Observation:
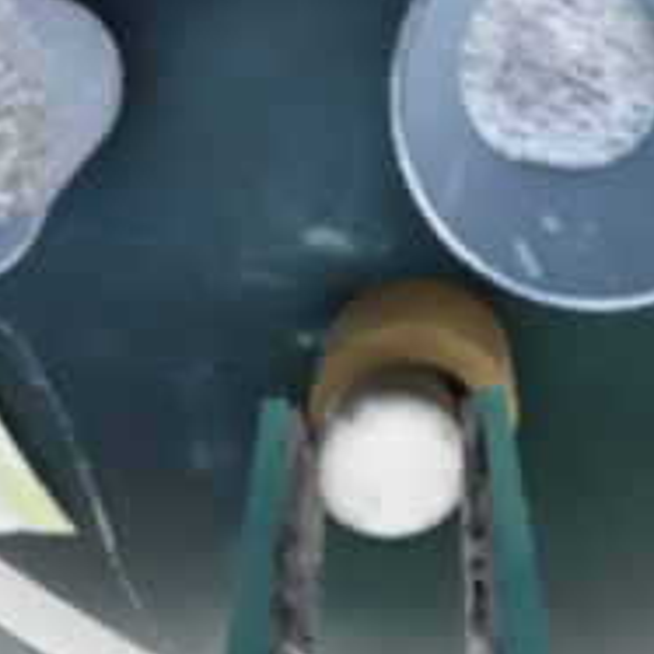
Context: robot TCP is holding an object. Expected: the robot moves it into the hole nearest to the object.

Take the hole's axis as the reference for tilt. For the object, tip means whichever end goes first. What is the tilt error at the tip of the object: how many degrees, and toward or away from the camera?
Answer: 12.3° away from the camera

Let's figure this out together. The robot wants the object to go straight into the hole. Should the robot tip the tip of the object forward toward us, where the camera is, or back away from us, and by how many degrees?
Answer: Forward toward us, 12.3 degrees.

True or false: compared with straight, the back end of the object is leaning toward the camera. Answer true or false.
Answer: true

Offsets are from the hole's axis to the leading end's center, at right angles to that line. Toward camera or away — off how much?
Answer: 1 mm toward the camera.

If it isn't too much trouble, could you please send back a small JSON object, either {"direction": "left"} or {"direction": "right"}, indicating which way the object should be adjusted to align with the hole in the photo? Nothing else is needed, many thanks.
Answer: {"direction": "right"}

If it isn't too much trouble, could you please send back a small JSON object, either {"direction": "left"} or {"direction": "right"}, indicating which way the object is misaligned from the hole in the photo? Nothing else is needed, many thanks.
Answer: {"direction": "left"}

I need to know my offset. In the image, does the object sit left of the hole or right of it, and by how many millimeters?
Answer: Left of it, 4 mm
